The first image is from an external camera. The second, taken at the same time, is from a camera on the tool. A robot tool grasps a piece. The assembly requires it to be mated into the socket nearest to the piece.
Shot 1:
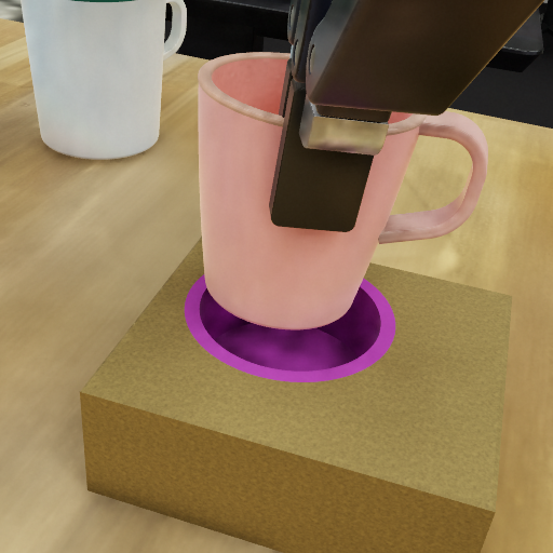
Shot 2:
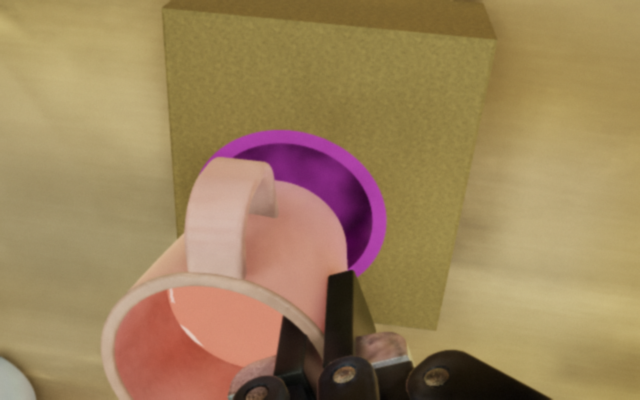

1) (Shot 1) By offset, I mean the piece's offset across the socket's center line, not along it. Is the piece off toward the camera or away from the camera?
away from the camera

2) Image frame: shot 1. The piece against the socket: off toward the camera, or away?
away

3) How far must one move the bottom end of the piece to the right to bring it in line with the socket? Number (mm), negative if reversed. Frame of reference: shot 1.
4.5

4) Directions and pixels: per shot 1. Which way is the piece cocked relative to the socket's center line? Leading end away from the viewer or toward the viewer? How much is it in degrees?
toward, 3 deg

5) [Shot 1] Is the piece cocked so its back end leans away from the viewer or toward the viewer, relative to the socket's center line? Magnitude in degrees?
away, 3 deg
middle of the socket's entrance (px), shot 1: (290, 310)
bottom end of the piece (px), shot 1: (278, 289)
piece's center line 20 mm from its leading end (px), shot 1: (288, 234)
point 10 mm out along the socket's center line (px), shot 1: (293, 285)
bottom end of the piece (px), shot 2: (278, 240)
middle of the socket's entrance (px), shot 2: (288, 219)
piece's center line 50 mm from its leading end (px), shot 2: (236, 336)
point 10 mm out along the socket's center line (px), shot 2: (283, 235)
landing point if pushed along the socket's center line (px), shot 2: (281, 230)
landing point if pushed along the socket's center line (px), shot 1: (277, 303)

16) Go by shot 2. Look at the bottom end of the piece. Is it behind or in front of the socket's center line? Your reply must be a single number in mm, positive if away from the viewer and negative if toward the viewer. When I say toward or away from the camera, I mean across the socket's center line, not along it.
5.5

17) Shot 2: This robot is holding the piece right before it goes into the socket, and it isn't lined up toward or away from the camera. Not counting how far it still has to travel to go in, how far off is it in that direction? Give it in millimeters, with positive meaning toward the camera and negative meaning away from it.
-5.5 mm

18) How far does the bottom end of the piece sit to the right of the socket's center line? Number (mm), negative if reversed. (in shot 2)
-1.2

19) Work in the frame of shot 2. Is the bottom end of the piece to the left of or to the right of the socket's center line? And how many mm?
left, 1.2 mm
